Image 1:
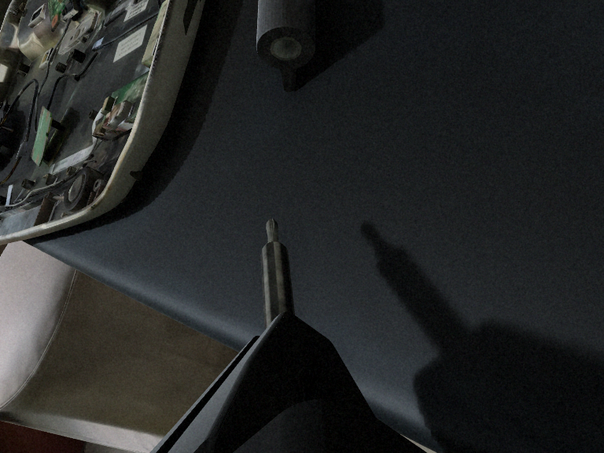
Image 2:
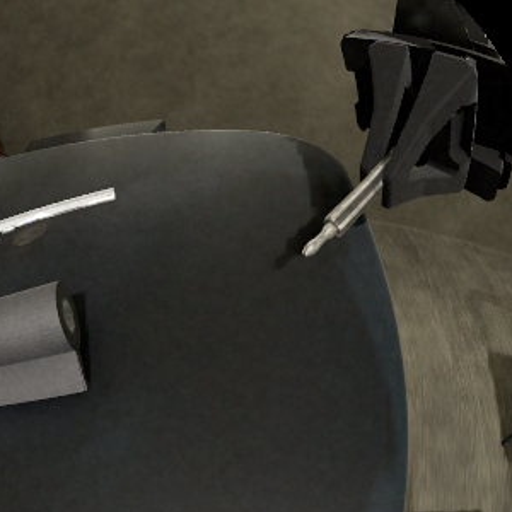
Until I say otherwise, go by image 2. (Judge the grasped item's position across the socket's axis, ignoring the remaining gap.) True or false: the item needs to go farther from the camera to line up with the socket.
True
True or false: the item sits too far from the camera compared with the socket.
False
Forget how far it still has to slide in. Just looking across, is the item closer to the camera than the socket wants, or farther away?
closer
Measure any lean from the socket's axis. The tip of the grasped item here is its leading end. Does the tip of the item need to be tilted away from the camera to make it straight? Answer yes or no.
yes
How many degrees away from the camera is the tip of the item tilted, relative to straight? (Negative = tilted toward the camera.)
-7°
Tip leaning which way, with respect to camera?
Toward the camera.
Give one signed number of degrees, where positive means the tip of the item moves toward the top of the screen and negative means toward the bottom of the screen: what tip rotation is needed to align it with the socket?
23
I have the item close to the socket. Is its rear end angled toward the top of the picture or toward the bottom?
Top
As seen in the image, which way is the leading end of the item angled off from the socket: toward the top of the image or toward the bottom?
bottom
